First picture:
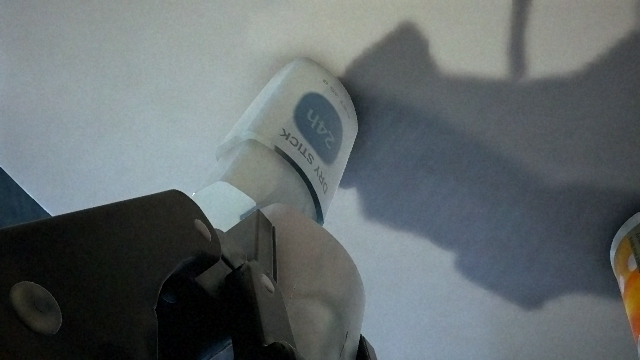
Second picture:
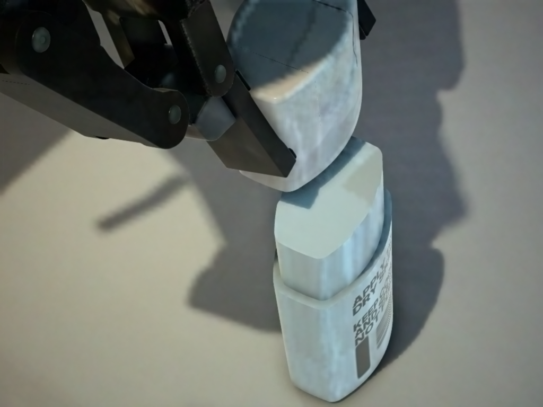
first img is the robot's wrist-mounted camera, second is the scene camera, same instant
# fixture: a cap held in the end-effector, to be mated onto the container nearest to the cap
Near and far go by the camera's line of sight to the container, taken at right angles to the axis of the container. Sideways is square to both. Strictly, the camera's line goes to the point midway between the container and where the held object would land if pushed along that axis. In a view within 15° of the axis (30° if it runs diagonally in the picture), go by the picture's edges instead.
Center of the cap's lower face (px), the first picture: (303,265)
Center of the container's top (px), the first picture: (244,236)
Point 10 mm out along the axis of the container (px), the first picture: (232,256)
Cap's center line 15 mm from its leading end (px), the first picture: (290,300)
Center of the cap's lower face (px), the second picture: (300,122)
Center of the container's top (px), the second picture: (328,193)
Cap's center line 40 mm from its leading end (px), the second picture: (289,39)
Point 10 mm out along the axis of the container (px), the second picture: (326,175)
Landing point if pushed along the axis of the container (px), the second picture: (301,135)
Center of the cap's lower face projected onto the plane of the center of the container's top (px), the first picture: (308,251)
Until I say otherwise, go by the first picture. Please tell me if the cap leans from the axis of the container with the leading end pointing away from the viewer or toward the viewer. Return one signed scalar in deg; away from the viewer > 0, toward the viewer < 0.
0.6
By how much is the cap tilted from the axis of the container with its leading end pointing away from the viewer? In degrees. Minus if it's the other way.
0.6
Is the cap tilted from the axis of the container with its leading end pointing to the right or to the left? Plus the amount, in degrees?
Left, 0.9°
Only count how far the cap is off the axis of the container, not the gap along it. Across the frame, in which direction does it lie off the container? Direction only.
right
